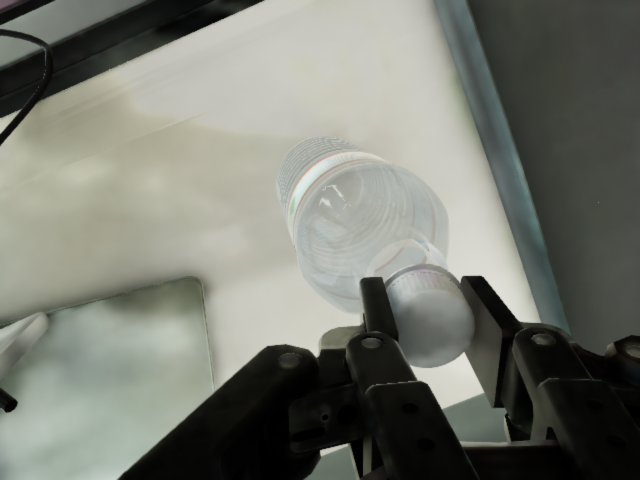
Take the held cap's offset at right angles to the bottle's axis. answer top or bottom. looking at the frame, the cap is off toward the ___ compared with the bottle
bottom
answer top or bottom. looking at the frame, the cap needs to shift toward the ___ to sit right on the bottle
top
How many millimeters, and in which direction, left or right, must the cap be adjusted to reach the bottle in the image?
3 mm, left
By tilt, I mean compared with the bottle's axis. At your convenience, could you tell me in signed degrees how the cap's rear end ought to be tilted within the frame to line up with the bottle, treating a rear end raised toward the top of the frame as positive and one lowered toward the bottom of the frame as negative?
+4°
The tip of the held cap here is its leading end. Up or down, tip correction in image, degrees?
Down 4°
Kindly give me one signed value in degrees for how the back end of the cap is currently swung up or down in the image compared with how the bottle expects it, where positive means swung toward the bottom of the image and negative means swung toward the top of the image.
+4°
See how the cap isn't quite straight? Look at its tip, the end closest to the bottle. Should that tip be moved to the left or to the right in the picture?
Left
